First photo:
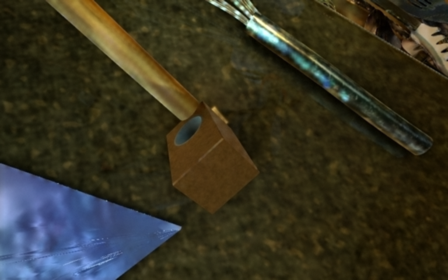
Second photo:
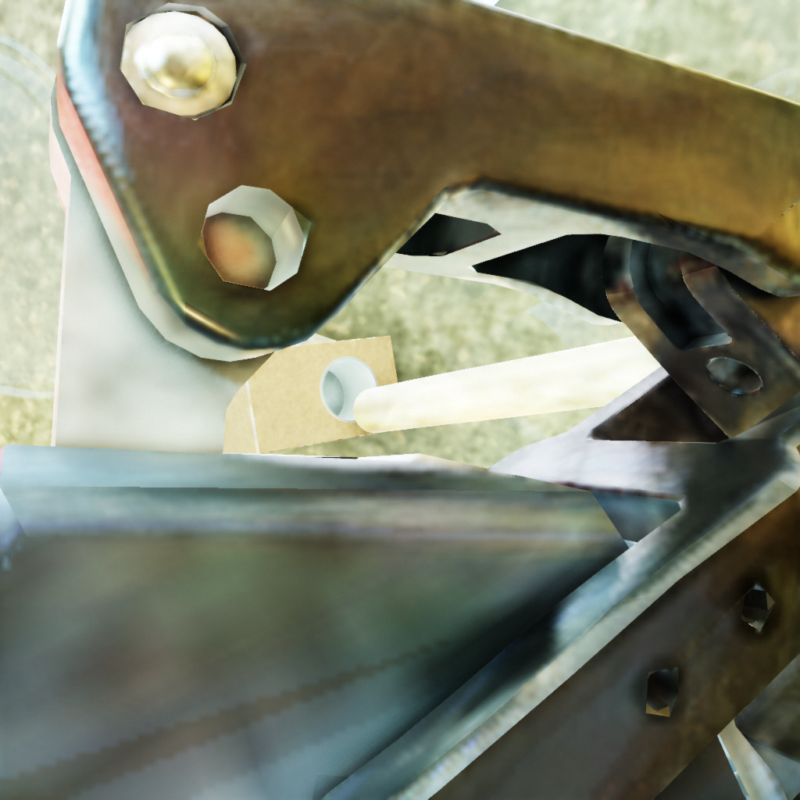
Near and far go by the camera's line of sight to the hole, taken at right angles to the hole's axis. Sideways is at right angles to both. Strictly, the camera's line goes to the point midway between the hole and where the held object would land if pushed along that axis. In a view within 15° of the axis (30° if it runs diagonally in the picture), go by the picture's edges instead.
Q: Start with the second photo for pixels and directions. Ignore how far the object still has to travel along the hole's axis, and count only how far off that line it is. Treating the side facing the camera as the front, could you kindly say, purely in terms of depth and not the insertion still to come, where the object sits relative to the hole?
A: Behind it
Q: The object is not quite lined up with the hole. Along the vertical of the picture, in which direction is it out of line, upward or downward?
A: Downward
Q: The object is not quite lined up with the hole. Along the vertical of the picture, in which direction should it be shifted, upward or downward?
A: Upward
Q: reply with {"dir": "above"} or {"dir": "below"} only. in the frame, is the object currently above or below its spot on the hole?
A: {"dir": "below"}
